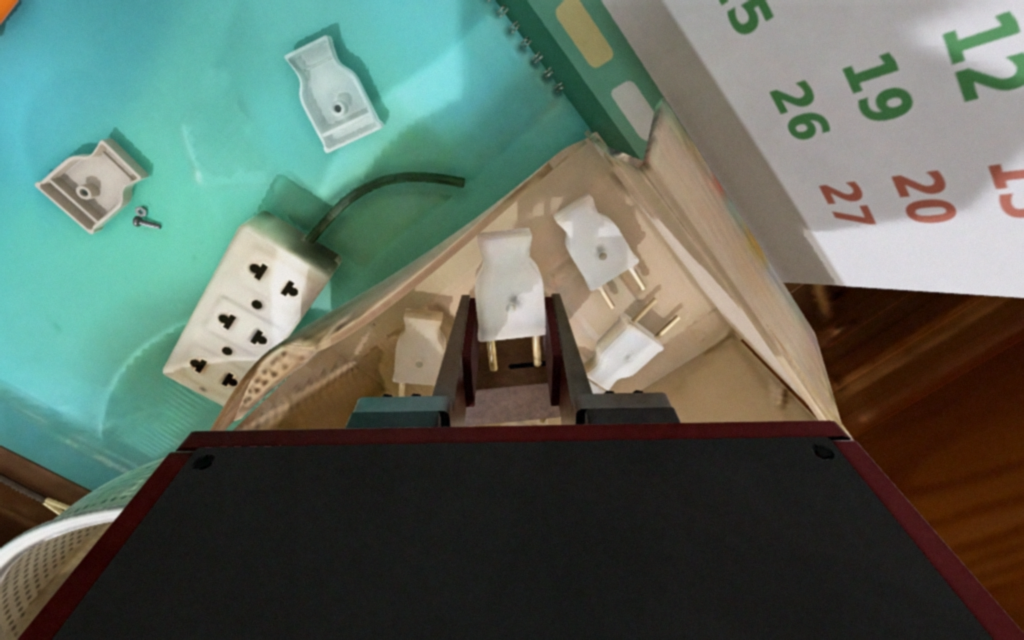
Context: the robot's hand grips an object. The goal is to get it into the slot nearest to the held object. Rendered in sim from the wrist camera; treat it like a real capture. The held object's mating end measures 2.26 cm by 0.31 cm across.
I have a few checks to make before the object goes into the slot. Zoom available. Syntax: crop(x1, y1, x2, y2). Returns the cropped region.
crop(400, 220, 620, 440)
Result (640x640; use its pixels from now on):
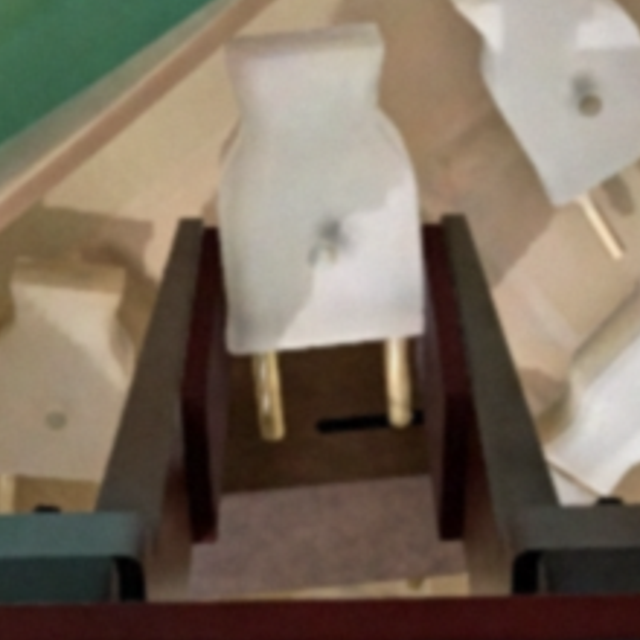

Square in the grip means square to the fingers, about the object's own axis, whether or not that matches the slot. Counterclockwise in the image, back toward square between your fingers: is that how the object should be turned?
No

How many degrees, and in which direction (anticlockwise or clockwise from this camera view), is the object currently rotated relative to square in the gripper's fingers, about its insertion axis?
3°, anticlockwise

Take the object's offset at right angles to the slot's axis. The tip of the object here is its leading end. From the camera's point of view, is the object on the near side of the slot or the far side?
The near side.

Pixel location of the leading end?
[336, 428]

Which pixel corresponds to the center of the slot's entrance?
[390, 420]

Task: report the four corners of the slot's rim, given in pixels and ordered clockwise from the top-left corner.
[314, 420], [464, 406], [467, 419], [315, 434]

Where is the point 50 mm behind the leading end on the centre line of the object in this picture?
[305, 114]

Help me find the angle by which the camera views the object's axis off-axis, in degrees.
57 degrees

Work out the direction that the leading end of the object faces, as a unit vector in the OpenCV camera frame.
[0.09, 0.89, 0.45]

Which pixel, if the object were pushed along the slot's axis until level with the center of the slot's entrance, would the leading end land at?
[337, 438]
